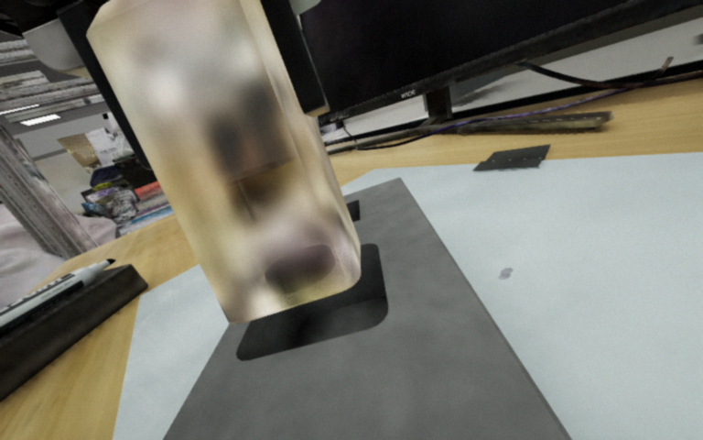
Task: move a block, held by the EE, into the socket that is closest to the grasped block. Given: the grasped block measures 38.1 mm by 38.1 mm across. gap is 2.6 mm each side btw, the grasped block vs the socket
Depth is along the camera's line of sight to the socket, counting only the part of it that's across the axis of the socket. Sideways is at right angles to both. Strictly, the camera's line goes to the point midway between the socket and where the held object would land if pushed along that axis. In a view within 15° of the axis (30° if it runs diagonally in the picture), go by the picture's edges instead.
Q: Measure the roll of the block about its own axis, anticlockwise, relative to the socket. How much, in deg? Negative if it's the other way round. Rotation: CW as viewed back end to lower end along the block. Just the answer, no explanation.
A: 3

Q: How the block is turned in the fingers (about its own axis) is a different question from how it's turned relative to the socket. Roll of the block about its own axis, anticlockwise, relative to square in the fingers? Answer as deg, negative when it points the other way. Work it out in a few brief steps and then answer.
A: Across its lower end, its midline runs from (251, 295) to (361, 259)
Square in the fingers, that would run from (250, 295) to (361, 259)
So it's rolled about 1° clockwise
=> -1

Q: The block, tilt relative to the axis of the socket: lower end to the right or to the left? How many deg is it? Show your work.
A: Lower end at (305, 277)
50 mm back along its center line: (240, 122)
If it were straight, that would be at (228, 121)
The difference has a component of 10.5 px to the right
At about 3.83 px/mm, that's 10.5 / 3.83 = 2.7 mm
Its back end leans asin(2.7 / 50) = 3° that way, so its lower end points to the left
=> Left, 3°

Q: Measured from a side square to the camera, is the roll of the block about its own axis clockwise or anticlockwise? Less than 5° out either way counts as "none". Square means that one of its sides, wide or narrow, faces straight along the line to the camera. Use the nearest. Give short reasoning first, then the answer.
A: Across its lower end, its midline runs from (251, 295) to (361, 259)
Square to the camera, that would run from (246, 304) to (358, 253)
So it's rolled about 19° clockwise
=> Clockwise

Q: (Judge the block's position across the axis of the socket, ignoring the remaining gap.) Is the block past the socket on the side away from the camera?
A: Yes

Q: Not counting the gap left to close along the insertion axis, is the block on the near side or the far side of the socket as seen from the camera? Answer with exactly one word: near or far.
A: far

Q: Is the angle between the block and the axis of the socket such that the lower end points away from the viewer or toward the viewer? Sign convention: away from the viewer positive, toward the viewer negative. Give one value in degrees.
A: -9
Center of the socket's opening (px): (317, 290)
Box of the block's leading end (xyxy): [222, 241, 362, 331]
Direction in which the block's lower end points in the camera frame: [0.33, 0.92, 0.20]
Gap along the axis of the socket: 4.8 mm
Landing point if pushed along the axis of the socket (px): (310, 289)
